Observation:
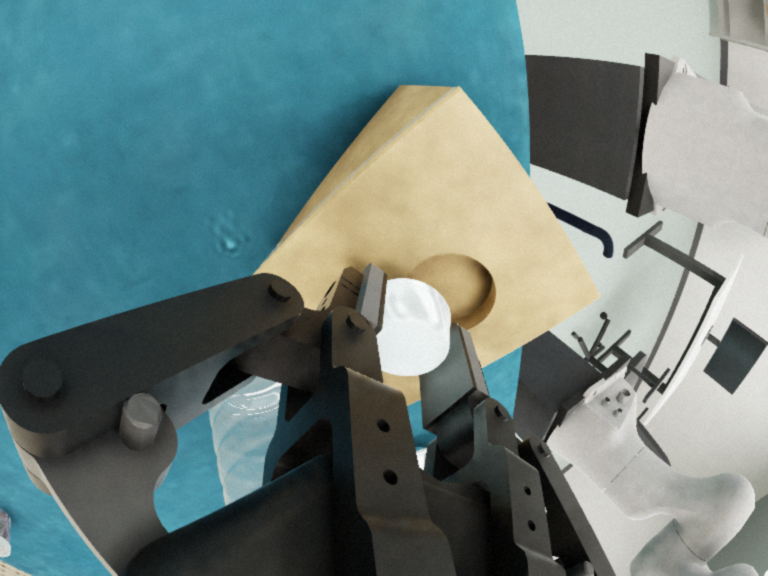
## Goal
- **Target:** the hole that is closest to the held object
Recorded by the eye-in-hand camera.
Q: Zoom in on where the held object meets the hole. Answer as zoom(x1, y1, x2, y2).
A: zoom(290, 130, 570, 410)
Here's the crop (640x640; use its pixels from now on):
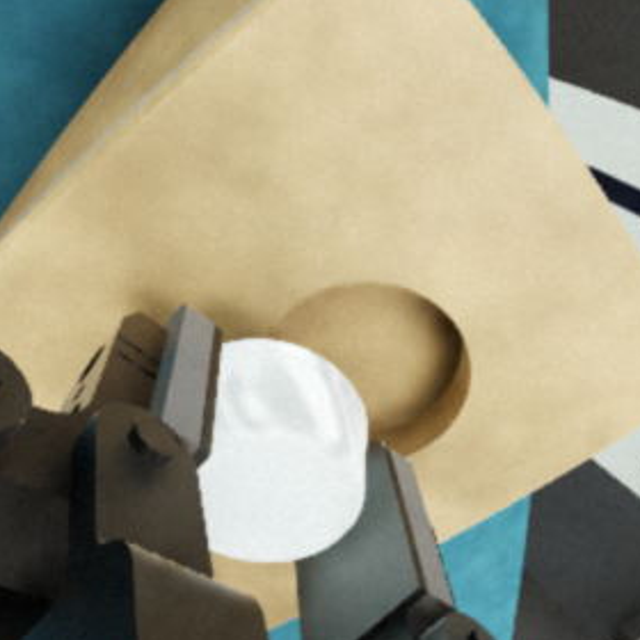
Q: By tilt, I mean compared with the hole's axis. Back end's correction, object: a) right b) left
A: a
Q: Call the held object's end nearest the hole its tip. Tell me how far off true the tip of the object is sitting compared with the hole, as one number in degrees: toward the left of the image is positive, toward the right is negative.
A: -4°
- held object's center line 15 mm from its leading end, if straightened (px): (259, 483)
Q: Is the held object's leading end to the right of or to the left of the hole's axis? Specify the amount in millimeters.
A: left, 15.9 mm
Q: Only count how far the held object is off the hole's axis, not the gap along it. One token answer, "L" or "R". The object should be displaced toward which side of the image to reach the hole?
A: R
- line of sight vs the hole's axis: 33 deg
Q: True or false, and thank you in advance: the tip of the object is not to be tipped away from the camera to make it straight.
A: False
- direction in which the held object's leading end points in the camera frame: [0.18, -0.57, 0.80]
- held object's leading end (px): (266, 421)
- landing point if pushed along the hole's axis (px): (270, 378)
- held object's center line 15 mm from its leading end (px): (252, 487)
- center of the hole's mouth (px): (363, 380)
